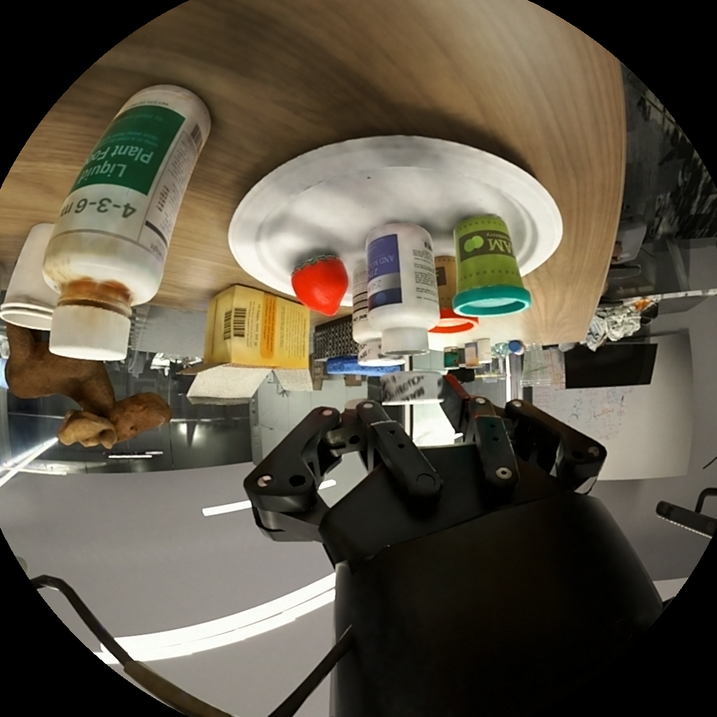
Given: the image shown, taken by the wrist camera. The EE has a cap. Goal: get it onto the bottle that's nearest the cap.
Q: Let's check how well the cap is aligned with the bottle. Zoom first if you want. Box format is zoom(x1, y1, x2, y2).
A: zoom(350, 330, 450, 430)
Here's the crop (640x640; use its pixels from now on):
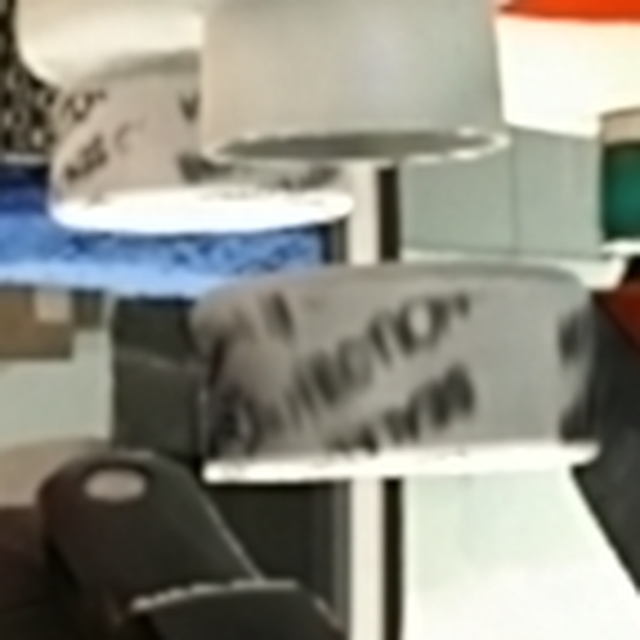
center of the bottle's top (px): [354, 149]
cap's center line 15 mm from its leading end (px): [396, 441]
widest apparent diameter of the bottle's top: 308 px
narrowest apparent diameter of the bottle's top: 36 px
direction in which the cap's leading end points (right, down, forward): [-0.02, -0.98, 0.18]
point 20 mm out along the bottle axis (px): [359, 352]
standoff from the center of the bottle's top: 14 mm
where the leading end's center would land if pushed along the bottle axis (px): [385, 143]
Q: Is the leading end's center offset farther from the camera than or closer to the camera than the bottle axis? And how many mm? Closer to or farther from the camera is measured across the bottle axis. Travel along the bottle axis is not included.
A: Can't tell exactly from this view: probably between 6 mm closer and 11 mm farther. I'd look again from closer, or from another side.
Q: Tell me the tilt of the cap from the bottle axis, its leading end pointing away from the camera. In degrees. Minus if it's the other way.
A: +5
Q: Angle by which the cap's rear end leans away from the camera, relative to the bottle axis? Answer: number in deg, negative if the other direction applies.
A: -5
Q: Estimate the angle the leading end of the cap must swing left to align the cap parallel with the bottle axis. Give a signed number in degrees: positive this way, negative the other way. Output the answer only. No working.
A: -1
